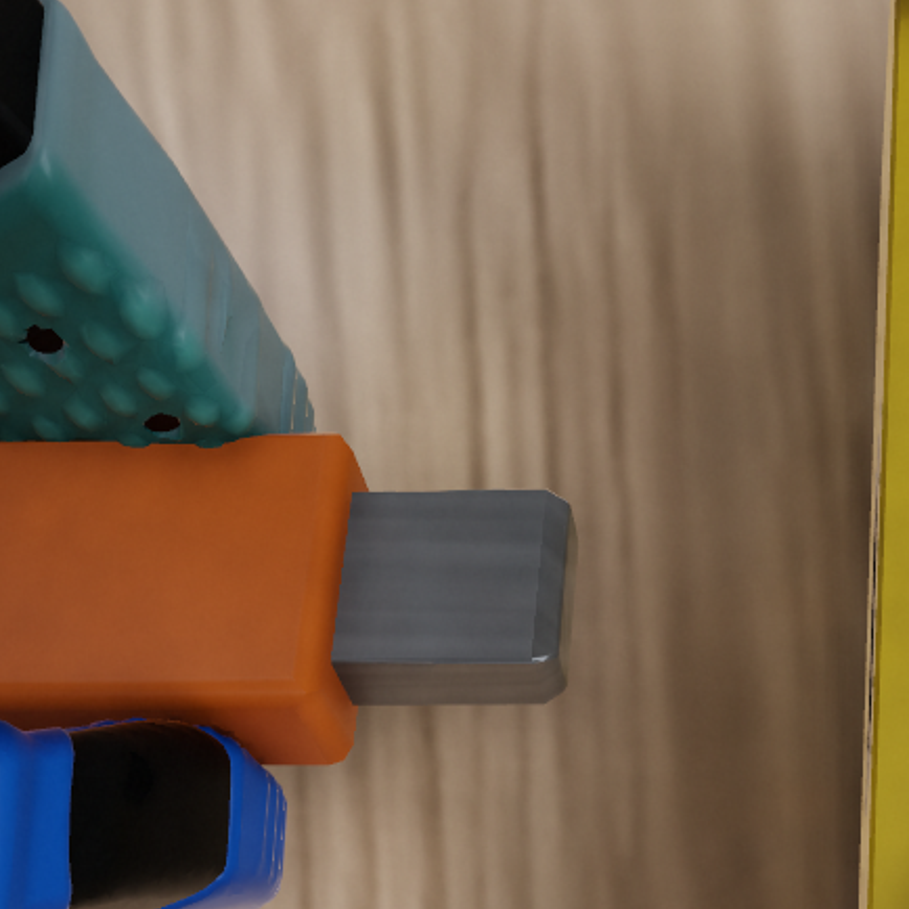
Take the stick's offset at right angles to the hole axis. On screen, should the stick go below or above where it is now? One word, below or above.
below
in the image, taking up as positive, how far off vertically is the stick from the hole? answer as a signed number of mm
+1 mm
